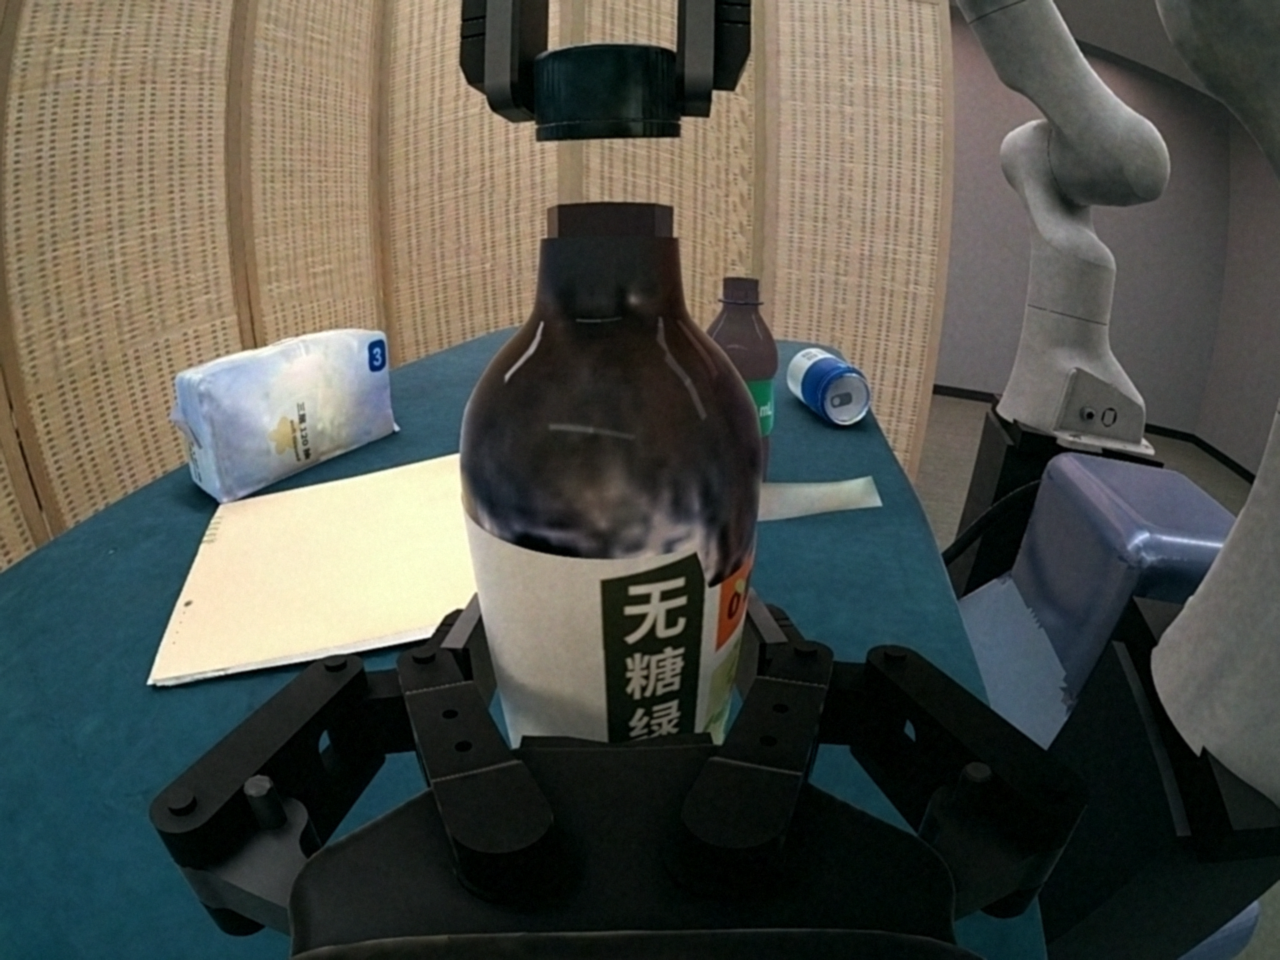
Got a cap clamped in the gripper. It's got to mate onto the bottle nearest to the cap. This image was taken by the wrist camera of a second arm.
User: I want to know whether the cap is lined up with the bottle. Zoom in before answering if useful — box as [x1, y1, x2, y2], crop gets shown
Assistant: [510, 0, 730, 220]
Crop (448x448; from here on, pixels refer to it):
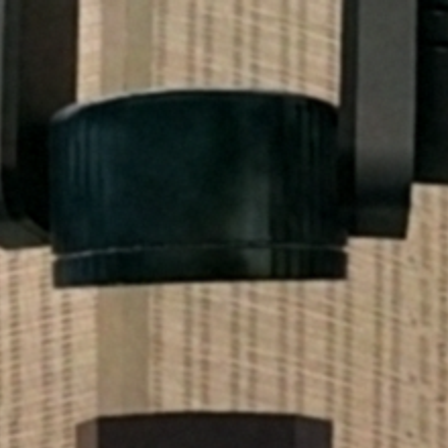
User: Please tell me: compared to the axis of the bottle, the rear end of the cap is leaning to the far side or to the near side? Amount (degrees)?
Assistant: near side, 10 deg
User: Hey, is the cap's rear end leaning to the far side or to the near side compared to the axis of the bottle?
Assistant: near side
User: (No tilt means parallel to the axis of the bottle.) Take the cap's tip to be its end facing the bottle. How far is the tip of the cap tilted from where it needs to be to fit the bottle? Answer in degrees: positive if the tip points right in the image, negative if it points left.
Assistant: +2°
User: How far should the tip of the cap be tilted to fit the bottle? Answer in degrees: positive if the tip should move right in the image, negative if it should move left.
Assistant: -2°
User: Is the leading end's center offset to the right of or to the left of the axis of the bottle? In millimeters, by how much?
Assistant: left, 0.5 mm
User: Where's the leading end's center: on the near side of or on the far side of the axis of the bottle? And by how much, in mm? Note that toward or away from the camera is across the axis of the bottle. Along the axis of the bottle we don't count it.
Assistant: Hard to tell from this view: probably between 5.0 mm to the far side and 17.0 mm to the far side. I'd look again from closer, or from another side.
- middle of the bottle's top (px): (204, 419)
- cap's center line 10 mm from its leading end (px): (198, 190)
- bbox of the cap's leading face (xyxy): [52, 279, 348, 290]
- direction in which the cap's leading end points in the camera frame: [0.01, 0.82, 0.57]
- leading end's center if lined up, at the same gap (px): (206, 266)
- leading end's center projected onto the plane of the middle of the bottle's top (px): (198, 424)
